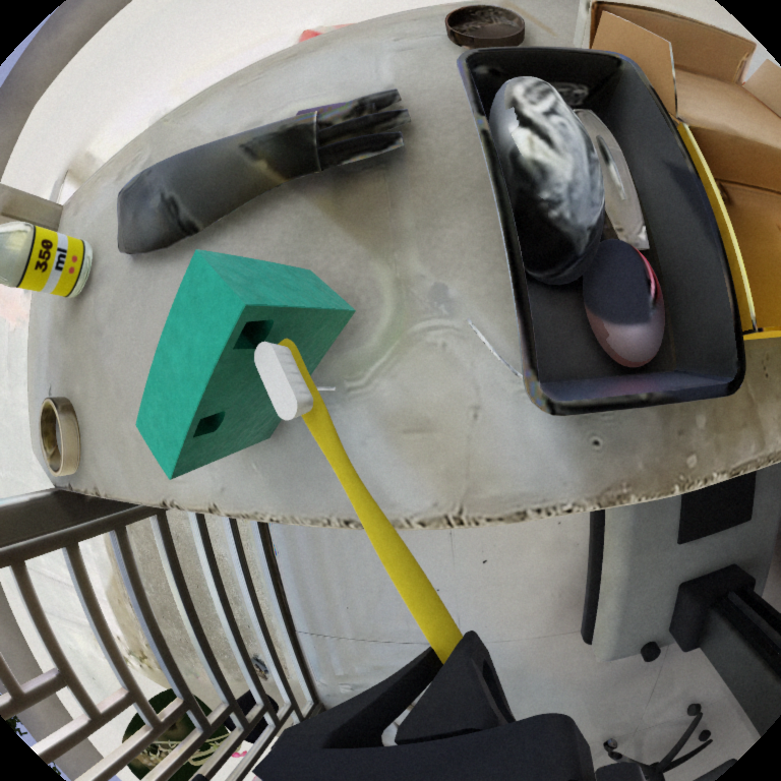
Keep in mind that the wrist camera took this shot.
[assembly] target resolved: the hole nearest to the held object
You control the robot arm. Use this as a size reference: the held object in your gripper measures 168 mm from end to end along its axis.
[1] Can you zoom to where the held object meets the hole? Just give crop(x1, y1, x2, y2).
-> crop(150, 280, 350, 480)
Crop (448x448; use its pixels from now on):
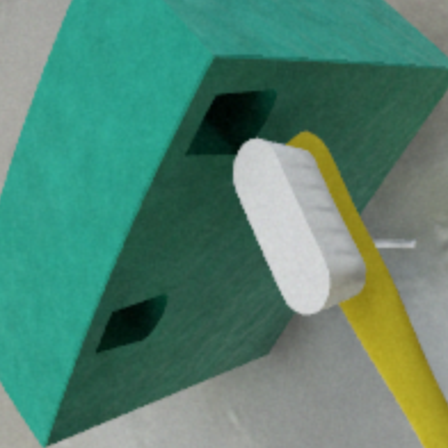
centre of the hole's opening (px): (234, 123)
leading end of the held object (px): (272, 142)
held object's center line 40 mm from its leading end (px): (377, 360)
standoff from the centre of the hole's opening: 7.6 mm
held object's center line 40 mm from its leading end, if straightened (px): (436, 314)
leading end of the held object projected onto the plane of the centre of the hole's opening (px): (246, 113)
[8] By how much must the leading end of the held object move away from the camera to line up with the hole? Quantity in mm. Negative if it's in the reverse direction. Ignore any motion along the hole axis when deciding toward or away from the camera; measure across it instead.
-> -0.2
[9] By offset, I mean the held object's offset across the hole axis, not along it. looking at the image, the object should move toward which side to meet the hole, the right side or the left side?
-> the left side
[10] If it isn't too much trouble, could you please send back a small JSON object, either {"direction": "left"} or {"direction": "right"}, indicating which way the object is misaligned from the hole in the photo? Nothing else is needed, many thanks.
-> {"direction": "right"}
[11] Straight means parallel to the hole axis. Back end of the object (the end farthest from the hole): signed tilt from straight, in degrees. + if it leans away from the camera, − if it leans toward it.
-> 2°
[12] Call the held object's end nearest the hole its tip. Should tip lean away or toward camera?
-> away
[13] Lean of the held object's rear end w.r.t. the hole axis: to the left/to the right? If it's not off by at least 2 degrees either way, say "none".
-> left
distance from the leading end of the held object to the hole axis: 2.6 mm
